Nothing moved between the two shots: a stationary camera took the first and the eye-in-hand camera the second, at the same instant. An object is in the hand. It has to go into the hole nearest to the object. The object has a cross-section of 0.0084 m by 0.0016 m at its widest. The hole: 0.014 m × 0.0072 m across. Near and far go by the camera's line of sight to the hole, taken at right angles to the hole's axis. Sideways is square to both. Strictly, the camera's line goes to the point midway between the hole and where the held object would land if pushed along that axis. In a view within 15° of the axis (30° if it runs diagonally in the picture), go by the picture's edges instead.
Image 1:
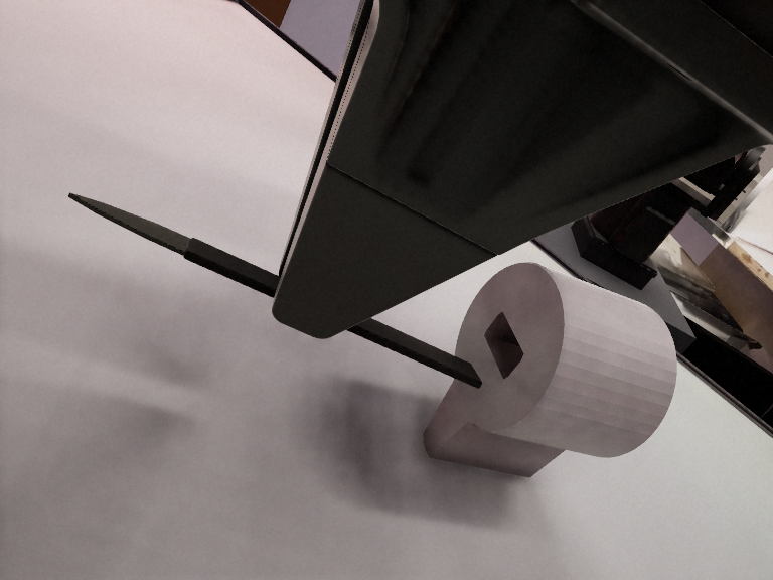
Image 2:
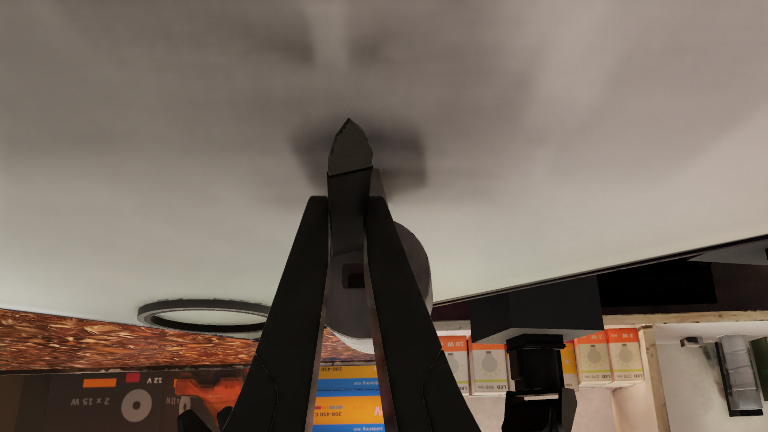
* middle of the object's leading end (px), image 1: [475, 376]
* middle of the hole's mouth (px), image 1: [503, 344]
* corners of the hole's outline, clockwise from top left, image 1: [502, 309], [524, 356], [504, 381], [483, 334]
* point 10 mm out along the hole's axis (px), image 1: [463, 332]
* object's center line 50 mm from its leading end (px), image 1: [242, 271]
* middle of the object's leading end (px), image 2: [346, 250]
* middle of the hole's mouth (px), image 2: [366, 275]
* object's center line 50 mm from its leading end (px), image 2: [349, 188]
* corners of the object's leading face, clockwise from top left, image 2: [330, 251], [360, 244], [361, 250], [332, 257]
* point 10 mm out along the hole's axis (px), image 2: [361, 265]
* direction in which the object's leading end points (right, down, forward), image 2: [-0.07, 0.30, 0.95]
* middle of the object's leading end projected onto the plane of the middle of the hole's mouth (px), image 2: [348, 255]
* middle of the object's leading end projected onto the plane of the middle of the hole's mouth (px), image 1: [495, 381]
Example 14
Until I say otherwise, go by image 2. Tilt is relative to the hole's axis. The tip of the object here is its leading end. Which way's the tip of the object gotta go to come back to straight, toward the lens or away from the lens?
Toward
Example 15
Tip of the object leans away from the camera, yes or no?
Yes
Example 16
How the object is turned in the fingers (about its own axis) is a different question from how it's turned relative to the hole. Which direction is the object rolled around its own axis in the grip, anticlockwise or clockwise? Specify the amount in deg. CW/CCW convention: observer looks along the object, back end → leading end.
anticlockwise, 13°
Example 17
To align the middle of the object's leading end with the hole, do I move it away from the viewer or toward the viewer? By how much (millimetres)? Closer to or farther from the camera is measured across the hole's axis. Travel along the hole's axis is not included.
toward, 7.4 mm
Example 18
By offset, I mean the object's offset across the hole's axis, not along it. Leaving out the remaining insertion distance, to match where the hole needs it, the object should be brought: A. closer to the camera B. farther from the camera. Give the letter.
A
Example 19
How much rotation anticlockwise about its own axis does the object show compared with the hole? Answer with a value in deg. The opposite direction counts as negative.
15
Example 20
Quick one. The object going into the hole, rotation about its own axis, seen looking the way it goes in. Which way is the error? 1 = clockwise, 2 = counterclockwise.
2
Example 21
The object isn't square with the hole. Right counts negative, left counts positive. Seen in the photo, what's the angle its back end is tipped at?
-7°
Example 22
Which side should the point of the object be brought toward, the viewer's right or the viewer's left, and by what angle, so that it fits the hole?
The viewer's right, 7°
